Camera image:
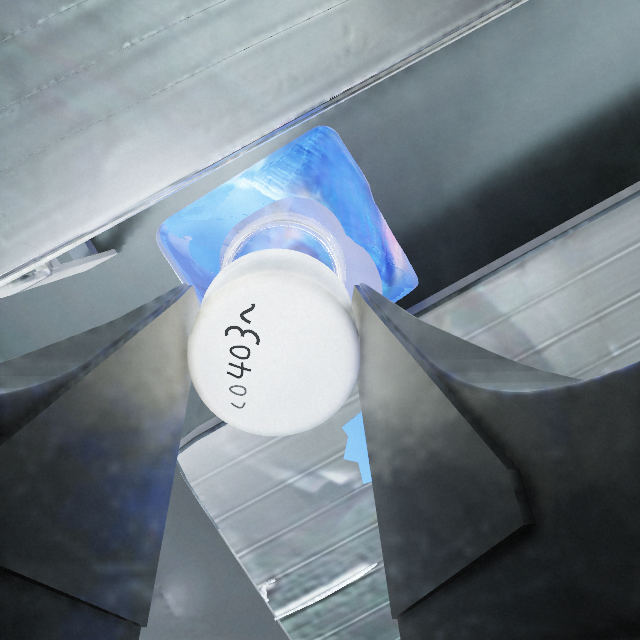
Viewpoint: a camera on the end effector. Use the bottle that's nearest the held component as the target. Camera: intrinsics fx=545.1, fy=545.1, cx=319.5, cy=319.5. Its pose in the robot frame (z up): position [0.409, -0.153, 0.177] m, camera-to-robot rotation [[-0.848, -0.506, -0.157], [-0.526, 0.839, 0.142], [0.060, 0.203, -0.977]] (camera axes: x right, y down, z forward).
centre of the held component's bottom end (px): (277, 324)
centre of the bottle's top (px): (280, 284)
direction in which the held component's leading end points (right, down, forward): [-0.05, -0.30, 0.95]
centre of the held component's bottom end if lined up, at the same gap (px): (280, 287)
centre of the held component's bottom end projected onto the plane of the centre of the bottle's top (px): (278, 319)

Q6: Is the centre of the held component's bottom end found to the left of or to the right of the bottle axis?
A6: left

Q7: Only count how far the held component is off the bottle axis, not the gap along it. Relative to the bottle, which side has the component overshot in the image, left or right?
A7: Left

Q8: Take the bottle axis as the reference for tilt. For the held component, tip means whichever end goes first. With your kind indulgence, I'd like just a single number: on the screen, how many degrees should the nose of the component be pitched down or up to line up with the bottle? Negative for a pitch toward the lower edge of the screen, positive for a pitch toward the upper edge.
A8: -6°

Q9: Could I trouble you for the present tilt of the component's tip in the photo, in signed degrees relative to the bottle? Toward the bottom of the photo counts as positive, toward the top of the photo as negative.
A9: -6°

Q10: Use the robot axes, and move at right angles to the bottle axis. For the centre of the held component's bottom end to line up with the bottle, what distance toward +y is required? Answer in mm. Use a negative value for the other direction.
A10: -8.8

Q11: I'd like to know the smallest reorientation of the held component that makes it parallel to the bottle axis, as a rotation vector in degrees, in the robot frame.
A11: [5, 3, 0]

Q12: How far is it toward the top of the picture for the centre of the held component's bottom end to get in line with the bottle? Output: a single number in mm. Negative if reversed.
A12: 9.9

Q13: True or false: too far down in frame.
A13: True

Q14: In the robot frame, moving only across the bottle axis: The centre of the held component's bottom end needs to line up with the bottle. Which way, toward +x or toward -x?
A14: +x
